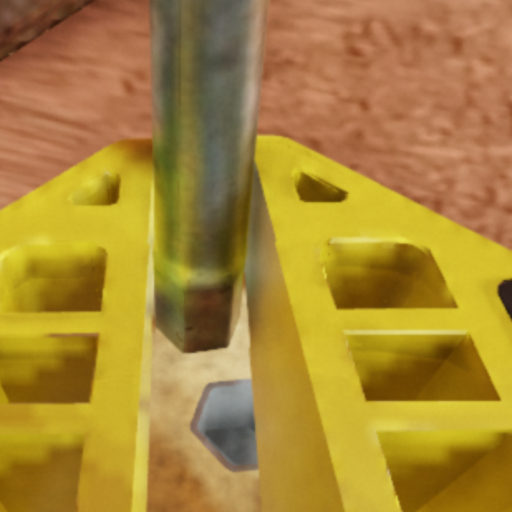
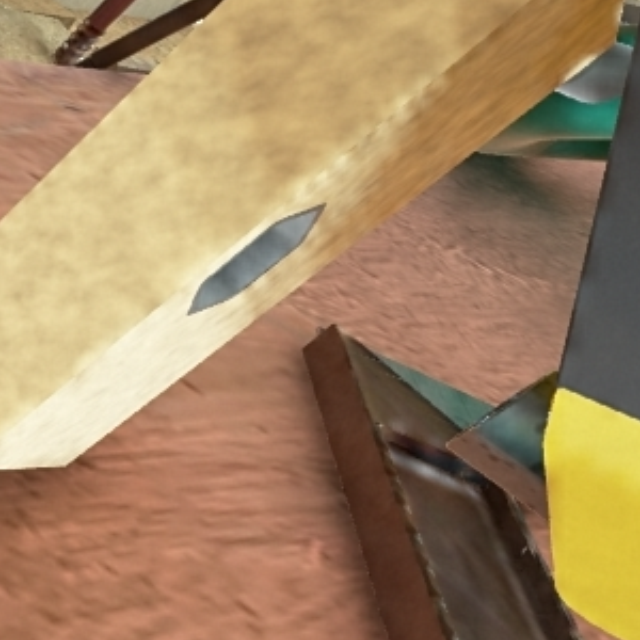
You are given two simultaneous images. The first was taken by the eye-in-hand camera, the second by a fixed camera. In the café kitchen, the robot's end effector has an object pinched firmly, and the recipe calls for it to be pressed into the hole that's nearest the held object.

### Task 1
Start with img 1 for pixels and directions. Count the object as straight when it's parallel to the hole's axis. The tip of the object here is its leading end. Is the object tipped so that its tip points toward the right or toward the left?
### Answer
Its tip points toward the right.
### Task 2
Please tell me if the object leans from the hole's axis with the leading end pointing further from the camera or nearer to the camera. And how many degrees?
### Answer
Further, 2 degrees
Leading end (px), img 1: (197, 320)
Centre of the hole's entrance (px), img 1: (246, 422)
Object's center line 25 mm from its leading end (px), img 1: (202, 197)
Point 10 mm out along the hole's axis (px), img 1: (255, 388)
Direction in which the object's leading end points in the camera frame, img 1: [0.04, 0.69, 0.72]
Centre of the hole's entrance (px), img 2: (253, 262)
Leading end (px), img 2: (497, 408)
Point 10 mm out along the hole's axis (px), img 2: (326, 320)
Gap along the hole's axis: 26.0 mm
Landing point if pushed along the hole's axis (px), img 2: (295, 253)
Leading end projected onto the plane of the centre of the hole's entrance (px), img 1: (181, 418)
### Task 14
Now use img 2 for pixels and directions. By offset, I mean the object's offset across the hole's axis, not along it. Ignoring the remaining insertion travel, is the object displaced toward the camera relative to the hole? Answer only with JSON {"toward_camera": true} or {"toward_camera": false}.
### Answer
{"toward_camera": false}
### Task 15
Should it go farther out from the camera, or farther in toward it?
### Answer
Farther in toward the camera, 10.0 mm.
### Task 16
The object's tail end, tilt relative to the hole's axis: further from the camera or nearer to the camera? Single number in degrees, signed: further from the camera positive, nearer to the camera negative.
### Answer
4
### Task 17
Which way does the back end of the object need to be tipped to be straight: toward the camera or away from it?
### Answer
The back end needs to be tipped toward the camera.
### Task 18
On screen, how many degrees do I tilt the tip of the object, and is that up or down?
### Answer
3°, up
